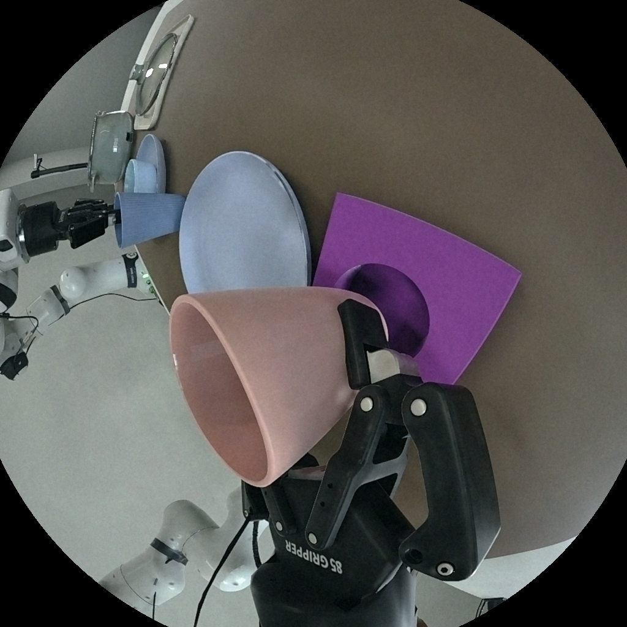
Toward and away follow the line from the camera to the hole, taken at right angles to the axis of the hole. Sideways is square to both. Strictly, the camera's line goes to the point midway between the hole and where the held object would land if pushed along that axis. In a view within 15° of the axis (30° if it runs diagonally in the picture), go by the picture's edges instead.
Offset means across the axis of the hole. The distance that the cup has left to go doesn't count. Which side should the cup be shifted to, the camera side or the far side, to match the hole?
The camera side, 17.9 mm.
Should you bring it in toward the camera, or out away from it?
In toward the camera
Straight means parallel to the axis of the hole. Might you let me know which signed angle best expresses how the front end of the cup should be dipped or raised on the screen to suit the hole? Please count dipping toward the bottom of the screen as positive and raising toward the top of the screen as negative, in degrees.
-7°
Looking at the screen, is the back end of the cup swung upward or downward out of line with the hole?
upward
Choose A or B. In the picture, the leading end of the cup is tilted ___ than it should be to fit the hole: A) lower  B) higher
A
